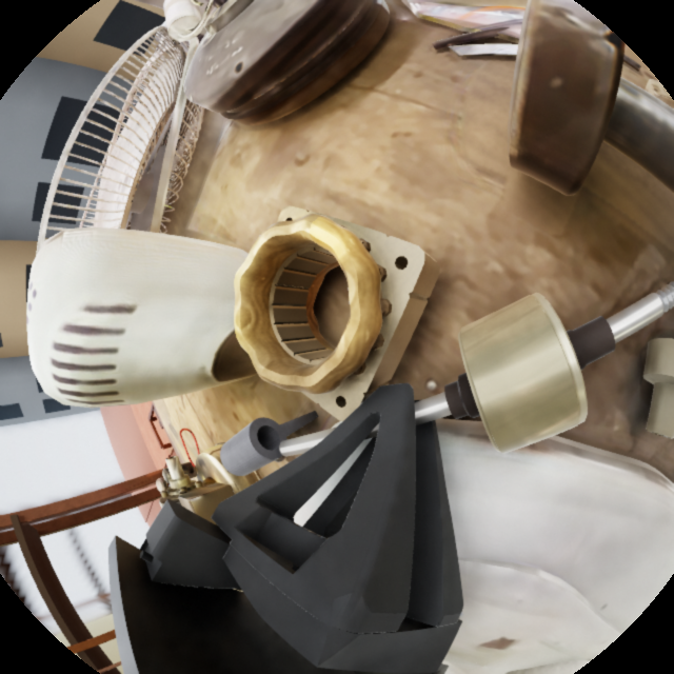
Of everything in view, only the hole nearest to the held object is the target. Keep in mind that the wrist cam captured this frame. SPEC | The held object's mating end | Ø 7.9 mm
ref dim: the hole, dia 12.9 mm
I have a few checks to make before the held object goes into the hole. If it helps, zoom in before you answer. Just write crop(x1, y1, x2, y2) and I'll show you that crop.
crop(230, 390, 340, 500)
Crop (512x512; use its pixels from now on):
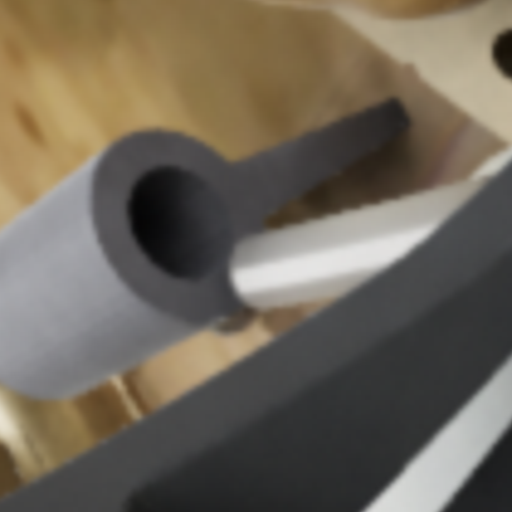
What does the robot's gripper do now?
Tilt the held object's tail end 11° up in the image, pivoting on its leading end. Move the held object 8.5 mm up in the image and 3.3 mm closer to the camera. Then guide it straight in.
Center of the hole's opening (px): [181, 222]
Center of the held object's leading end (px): [252, 273]
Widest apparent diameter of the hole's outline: 124 px
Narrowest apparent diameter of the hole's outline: 94 px
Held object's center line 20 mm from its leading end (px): [386, 244]
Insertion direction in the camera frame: [-0.67, 0.57, 0.47]
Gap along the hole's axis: 1.3 mm
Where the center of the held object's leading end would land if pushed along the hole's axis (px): [245, 277]
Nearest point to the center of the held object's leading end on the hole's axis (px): [188, 218]
